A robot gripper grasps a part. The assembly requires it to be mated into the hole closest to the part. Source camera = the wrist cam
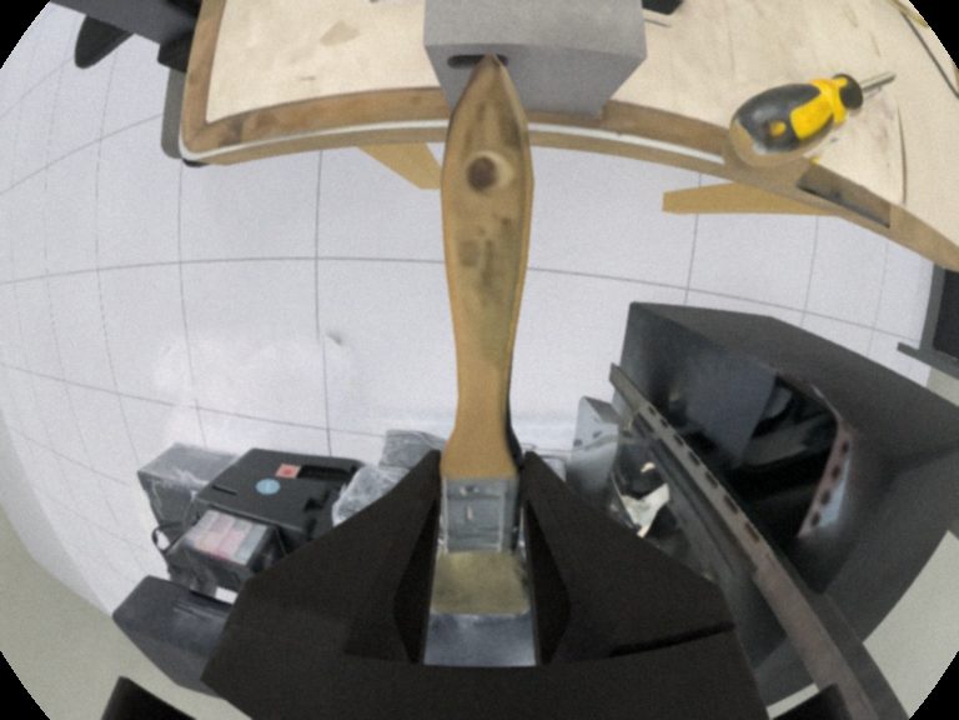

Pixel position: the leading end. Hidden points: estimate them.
[489, 57]

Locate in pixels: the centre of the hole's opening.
[477, 62]

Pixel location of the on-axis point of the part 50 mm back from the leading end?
[487, 243]

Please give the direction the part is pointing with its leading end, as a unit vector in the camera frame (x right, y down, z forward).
[0.01, -0.95, -0.31]

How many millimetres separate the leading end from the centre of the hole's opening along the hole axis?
2.2 mm

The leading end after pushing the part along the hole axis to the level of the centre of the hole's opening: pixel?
[489, 50]

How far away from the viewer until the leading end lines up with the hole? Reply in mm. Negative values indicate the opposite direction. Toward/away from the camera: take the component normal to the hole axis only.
+8.1

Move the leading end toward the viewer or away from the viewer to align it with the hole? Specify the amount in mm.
away, 8.1 mm

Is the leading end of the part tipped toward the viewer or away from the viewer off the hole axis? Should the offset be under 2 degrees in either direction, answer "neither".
neither

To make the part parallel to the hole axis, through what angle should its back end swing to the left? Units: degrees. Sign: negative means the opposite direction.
0
